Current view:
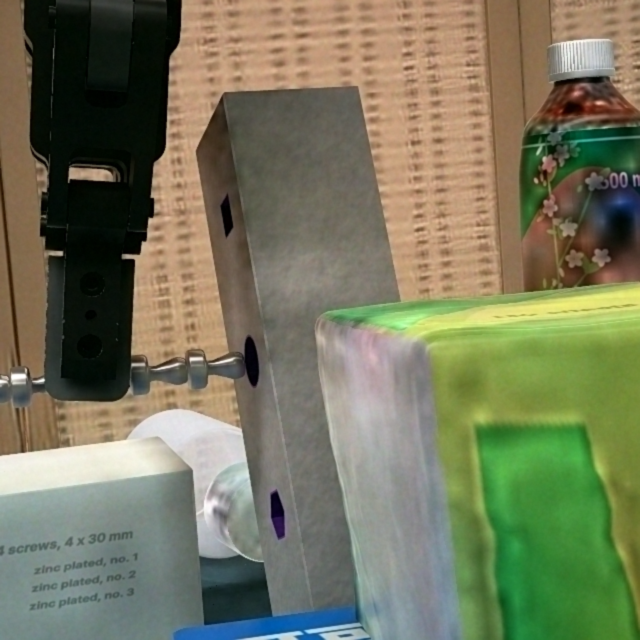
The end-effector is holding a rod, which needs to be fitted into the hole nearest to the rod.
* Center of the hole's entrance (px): (251, 361)
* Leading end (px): (243, 364)
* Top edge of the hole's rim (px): (248, 336)
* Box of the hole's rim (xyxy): [244, 336, 258, 386]
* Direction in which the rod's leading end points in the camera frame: [0.97, -0.09, 0.20]
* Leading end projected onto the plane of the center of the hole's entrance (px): (252, 363)
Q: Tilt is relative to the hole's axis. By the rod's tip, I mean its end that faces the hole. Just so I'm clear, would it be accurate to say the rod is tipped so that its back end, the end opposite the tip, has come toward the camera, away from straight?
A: No
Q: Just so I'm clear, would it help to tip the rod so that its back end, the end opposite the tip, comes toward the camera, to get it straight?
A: Yes
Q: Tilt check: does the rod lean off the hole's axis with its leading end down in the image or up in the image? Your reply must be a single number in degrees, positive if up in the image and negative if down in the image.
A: -1
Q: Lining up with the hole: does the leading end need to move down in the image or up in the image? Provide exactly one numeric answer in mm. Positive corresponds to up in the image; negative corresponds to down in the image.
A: +1
